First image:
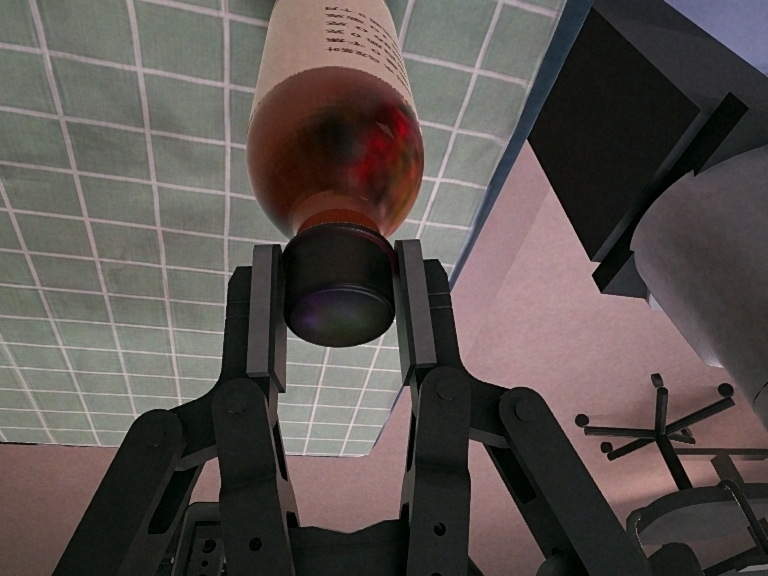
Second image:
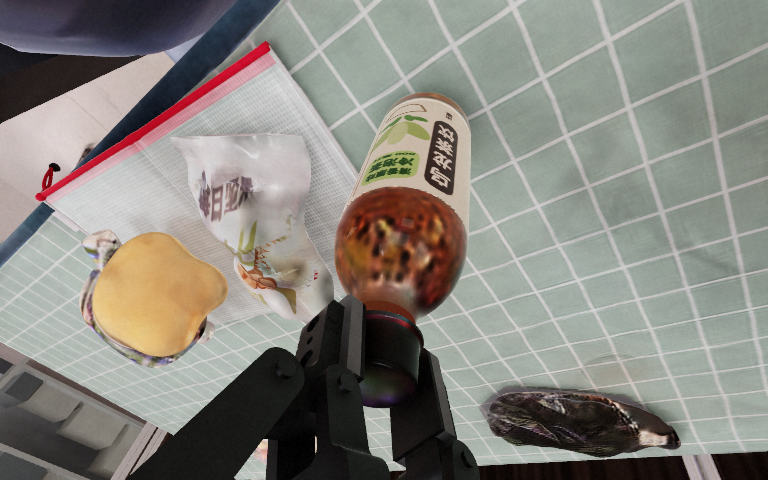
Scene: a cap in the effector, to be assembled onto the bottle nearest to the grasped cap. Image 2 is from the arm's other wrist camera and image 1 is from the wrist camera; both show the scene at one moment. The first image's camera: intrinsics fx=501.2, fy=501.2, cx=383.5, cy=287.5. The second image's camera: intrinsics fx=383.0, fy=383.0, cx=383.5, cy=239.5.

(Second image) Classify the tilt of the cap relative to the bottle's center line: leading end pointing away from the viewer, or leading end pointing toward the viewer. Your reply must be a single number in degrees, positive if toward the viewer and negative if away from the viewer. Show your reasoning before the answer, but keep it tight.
Leading end at (380, 338)
20 mm back along its center line: (373, 385)
If it were straight, that would be at (370, 386)
The difference has a component of 1.5 px toward the viewer
At about 1.38 px/mm, that's 1.5 / 1.38 = 1.1 mm
Its back end leans asin(1.1 / 20) = 3° that way, so its leading end points away from the viewer
=> -3

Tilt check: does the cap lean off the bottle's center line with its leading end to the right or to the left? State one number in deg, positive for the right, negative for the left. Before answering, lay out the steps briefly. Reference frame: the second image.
Leading end at (380, 338)
20 mm back along its center line: (373, 385)
If it were straight, that would be at (370, 386)
The difference has a component of 3.3 px to the right
At about 2.87 px/mm, that's 3.3 / 2.87 = 1.1 mm
Its back end leans asin(1.1 / 20) = 3° that way, so its leading end points to the left
=> -3
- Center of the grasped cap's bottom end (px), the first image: (339, 262)
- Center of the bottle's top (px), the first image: (339, 242)
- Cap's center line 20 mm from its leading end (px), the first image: (340, 317)
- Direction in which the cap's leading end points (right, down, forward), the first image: [-0.06, -0.78, 0.62]
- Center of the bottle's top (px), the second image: (383, 321)
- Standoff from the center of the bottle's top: 8.2 mm
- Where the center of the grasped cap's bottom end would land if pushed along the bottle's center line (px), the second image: (384, 321)
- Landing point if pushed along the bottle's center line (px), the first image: (338, 244)

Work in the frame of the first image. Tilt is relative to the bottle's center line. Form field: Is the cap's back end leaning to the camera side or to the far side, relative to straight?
The back end leans 4° to the far side.

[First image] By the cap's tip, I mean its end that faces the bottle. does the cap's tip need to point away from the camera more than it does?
yes
